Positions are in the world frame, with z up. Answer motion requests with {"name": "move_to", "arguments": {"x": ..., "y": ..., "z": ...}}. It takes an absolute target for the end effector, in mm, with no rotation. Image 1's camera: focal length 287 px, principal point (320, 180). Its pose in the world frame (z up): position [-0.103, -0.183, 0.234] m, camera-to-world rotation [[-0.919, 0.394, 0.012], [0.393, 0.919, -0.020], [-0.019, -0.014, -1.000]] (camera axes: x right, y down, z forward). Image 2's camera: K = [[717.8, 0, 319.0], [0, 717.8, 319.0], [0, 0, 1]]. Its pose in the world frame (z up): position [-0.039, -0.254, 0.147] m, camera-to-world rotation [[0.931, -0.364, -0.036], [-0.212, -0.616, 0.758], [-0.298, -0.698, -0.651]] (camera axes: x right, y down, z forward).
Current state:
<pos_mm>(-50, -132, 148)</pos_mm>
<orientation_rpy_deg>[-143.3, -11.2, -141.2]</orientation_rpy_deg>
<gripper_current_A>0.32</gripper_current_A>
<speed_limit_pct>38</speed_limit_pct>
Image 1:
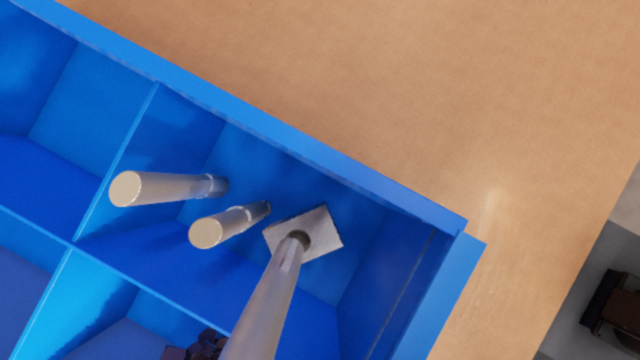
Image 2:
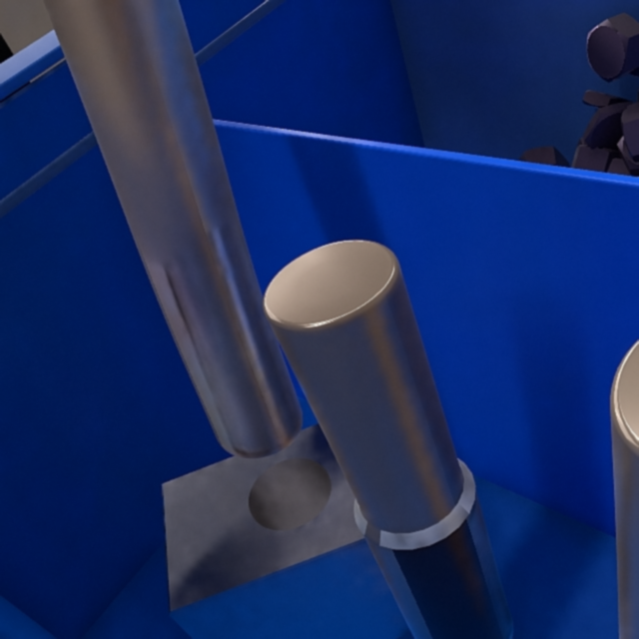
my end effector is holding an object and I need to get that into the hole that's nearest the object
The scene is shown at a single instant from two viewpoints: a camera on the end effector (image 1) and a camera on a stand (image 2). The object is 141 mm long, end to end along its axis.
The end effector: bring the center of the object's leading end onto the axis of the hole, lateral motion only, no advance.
{"name": "move_to", "arguments": {"x": -52, "y": -131, "z": 148}}

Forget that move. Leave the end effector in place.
{"name": "move_to", "arguments": {"x": -50, "y": -132, "z": 148}}
